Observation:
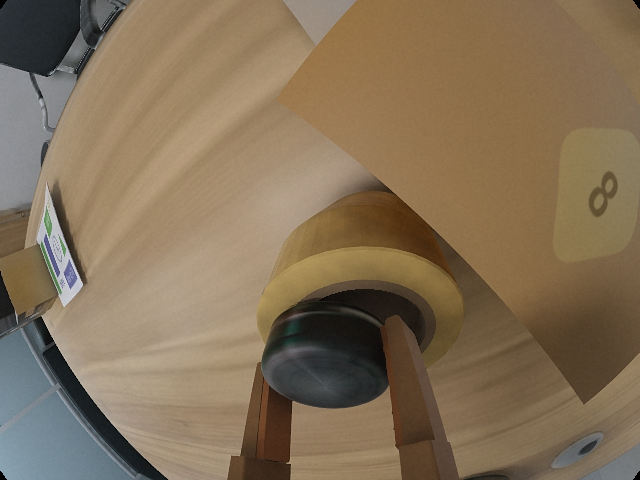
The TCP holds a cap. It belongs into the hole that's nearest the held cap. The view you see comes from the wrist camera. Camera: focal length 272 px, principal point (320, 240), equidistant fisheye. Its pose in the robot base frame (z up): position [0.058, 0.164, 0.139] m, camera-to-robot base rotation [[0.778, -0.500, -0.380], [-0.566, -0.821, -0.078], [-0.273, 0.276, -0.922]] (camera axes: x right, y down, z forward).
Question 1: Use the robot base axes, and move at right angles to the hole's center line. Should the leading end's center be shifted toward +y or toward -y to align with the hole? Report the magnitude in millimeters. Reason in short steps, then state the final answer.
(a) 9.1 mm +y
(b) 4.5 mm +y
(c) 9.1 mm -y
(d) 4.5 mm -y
Move to the right ≈ 10.4 mm, along [0.81, -0.56, -0.17]
Move further from the camera ≈ -1.7 mm, along [-0.59, -0.77, -0.24]
y: 10.4 × -0.56 + -1.7 × -0.77 = -4.5 mm
Answer: d

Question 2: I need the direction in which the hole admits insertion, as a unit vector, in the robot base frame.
[0.00, 0.30, -0.95]

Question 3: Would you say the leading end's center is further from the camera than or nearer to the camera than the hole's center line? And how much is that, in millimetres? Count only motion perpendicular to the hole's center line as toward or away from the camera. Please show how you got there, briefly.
Leading end at (330, 343), hole at (361, 337)
Gap along the axis ≈ 1.7 mm
Pushed straight in, it lands at (330, 340)
Its miss has a component of 3.0 px further from the camera
Scale that way ≈ 1.81 px/mm
Offset = 3.0 / 1.81 = 1.7 mm
Answer: Further, 1.7 mm

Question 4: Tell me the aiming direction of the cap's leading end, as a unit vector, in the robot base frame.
[0.01, 0.29, -0.96]
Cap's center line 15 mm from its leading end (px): (325, 381)
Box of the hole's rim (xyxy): [296, 289, 425, 371]
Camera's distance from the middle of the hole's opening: 9.4 cm
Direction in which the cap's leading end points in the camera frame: [0.11, -0.50, 0.86]
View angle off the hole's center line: 51°
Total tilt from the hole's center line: 1°
